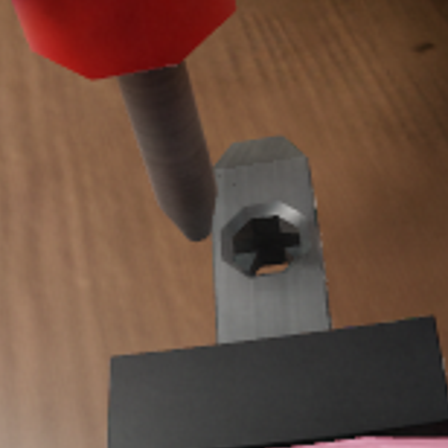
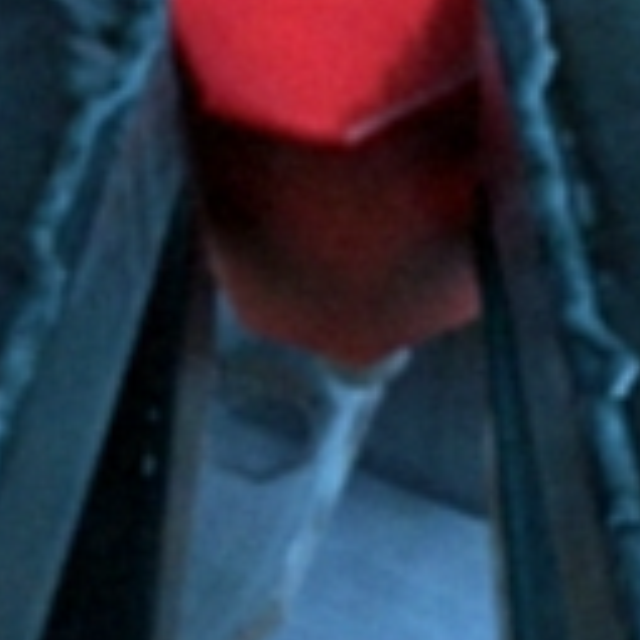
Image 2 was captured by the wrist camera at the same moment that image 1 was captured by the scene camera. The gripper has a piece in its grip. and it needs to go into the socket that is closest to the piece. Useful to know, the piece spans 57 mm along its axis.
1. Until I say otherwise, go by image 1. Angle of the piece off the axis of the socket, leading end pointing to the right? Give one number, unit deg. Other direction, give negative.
-1.1

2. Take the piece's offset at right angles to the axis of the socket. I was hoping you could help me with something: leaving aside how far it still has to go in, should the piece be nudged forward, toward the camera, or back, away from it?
back

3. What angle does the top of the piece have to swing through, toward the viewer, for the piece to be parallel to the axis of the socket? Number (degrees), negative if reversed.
0.5

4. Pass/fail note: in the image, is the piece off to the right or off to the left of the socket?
Off to the left

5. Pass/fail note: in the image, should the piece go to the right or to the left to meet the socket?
To the right

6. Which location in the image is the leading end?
(198, 232)

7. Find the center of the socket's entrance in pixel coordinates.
(265, 238)

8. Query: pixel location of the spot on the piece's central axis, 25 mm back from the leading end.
(140, 33)

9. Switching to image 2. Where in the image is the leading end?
(361, 371)

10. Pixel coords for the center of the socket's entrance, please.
(259, 408)

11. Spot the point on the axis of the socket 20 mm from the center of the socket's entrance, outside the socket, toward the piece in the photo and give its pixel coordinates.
(246, 309)

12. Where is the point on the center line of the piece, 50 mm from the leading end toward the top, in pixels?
(339, 34)

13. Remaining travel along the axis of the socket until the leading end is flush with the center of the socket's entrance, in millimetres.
6.5 mm

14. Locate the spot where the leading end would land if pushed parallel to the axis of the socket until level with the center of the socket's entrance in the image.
(361, 400)

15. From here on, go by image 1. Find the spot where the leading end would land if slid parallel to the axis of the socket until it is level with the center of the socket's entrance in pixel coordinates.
(210, 270)
